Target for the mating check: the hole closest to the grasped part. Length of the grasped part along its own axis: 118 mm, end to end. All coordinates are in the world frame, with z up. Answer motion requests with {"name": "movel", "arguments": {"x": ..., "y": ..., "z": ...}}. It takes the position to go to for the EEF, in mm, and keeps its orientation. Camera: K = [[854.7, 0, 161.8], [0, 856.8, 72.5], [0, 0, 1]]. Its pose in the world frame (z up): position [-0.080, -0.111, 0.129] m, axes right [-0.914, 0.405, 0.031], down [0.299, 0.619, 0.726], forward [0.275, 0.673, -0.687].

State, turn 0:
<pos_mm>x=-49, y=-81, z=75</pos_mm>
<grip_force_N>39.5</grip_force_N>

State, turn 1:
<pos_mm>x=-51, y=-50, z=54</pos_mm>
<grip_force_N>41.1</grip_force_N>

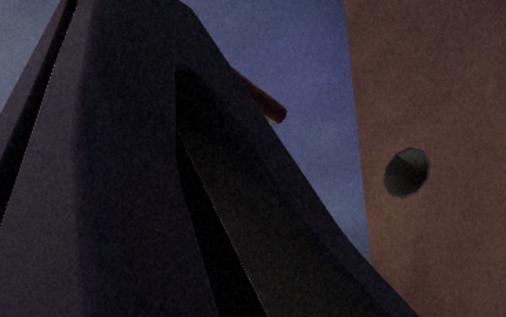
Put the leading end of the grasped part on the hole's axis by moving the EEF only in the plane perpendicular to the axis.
{"name": "movel", "arguments": {"x": -54, "y": -51, "z": 52}}
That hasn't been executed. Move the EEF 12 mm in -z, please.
{"name": "movel", "arguments": {"x": -51, "y": -50, "z": 42}}
